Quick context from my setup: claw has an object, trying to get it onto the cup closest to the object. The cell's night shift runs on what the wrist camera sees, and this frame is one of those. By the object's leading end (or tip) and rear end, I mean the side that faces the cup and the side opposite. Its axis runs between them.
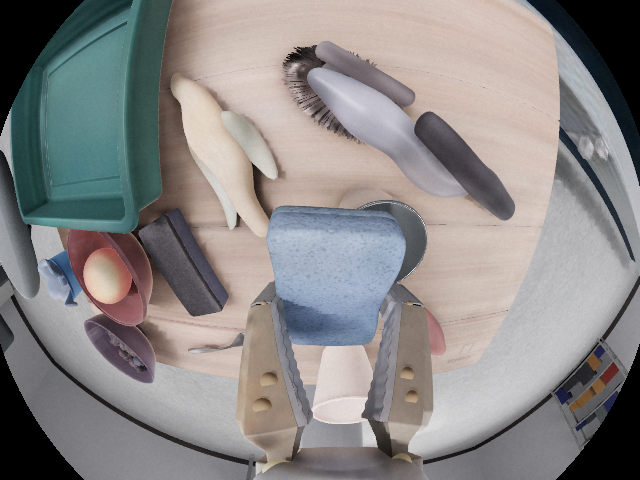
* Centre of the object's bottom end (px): (332, 282)
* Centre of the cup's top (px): (382, 248)
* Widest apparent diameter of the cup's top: 98 px
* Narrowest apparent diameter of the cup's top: 84 px
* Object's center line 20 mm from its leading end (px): (333, 309)
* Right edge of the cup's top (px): (428, 235)
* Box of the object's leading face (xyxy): [267, 204, 402, 325]
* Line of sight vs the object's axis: 51°
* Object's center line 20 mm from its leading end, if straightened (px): (333, 303)
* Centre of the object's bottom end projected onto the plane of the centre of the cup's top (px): (331, 268)

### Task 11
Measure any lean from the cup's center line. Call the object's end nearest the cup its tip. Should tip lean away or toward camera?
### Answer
away

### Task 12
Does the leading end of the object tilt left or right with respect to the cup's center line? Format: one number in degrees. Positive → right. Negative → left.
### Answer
4

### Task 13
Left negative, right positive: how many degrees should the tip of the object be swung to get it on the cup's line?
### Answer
-4°

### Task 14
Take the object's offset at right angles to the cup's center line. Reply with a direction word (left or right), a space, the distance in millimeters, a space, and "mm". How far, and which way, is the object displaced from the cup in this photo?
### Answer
left 36.9 mm

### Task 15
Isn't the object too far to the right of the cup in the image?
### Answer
No

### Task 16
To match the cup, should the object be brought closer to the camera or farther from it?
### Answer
Closer
